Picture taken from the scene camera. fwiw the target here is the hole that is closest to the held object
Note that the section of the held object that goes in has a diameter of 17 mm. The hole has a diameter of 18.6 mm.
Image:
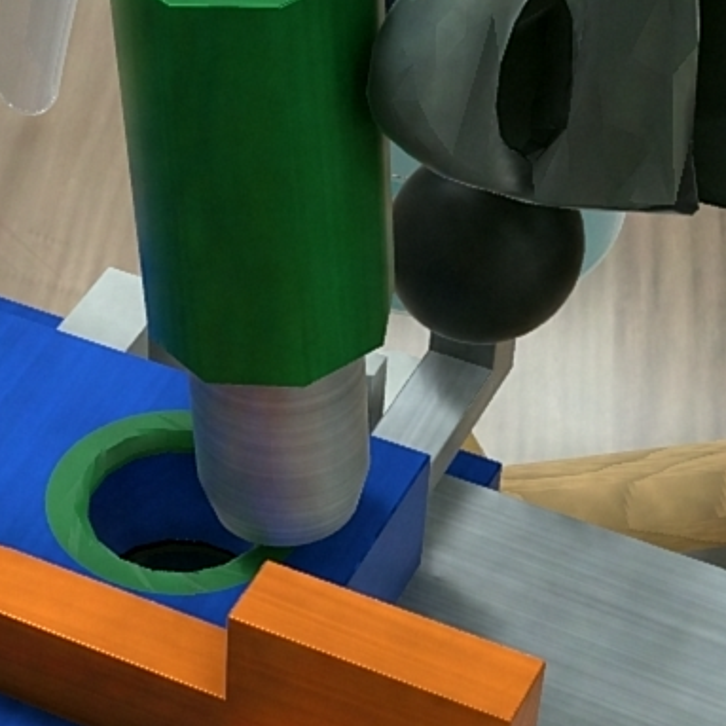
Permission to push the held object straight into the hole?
Not yet. Tilt the held object's upper end 5 deg to the right, pivoting on its bottom. Move the held object 10.8 mm to the left and 1.8 mm further from the camera. Then guide it straight in.

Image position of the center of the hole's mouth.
(178, 499)

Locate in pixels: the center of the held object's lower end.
(286, 499)

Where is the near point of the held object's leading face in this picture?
(285, 551)

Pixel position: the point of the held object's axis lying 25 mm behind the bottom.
(271, 300)

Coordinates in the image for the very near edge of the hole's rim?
(175, 569)

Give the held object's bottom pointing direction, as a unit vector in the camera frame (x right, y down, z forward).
[0.12, 0.73, 0.67]

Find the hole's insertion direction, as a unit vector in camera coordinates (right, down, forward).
[0.03, 0.71, 0.70]

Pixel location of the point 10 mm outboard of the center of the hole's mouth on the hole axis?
(178, 425)

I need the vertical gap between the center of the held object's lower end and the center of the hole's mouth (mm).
2.0

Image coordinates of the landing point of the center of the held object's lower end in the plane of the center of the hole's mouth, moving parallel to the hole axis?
(285, 514)

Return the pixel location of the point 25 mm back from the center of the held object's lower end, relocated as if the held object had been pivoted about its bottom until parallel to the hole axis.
(294, 305)
